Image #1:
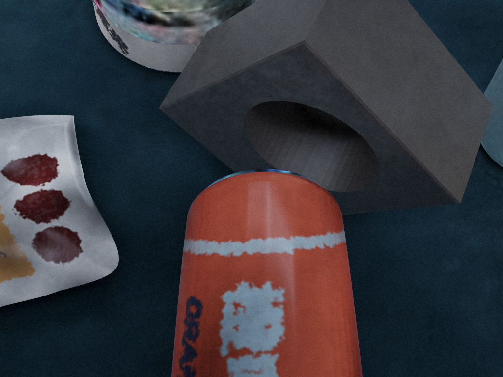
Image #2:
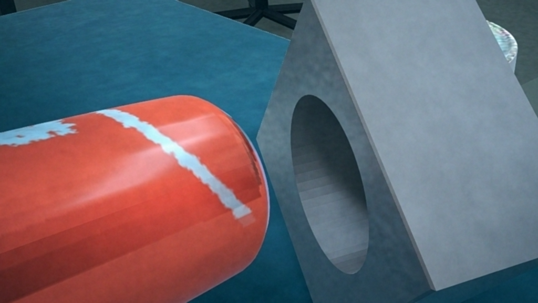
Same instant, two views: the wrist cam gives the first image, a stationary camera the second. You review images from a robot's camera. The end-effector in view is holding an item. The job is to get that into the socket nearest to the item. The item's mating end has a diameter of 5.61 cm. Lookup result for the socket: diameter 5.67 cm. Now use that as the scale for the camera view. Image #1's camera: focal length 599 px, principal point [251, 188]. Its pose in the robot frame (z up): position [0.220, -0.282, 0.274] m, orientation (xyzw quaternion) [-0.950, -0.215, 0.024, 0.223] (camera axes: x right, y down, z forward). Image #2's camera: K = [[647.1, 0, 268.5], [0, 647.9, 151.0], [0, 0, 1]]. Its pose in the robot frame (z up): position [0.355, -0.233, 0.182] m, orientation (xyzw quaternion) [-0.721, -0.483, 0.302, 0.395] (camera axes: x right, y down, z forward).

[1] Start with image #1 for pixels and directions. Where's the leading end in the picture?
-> [264, 208]

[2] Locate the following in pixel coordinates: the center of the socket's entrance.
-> [309, 149]

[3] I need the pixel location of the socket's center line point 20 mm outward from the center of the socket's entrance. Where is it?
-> [289, 190]

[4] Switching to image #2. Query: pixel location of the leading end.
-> [212, 181]

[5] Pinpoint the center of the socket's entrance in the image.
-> [325, 184]

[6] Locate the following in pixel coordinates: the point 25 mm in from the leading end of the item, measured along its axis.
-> [142, 208]

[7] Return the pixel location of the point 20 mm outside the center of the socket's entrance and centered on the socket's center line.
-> [265, 200]

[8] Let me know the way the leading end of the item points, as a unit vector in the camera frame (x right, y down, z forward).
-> [0.71, -0.25, 0.66]

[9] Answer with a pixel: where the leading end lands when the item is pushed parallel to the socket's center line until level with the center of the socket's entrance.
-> [318, 155]

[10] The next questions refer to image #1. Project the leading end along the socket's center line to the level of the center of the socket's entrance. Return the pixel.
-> [301, 134]

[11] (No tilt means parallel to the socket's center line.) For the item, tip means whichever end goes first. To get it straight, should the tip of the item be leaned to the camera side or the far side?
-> Lean it 13° to the camera side.

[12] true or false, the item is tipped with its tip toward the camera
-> false

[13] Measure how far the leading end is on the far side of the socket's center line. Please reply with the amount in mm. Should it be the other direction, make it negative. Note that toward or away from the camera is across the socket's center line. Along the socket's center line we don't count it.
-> -7.4

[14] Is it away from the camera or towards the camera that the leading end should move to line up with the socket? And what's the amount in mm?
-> 7.4 mm away

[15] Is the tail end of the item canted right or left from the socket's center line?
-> Right

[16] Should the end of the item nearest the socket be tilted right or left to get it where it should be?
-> right

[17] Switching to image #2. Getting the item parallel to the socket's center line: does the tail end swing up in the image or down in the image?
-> Up
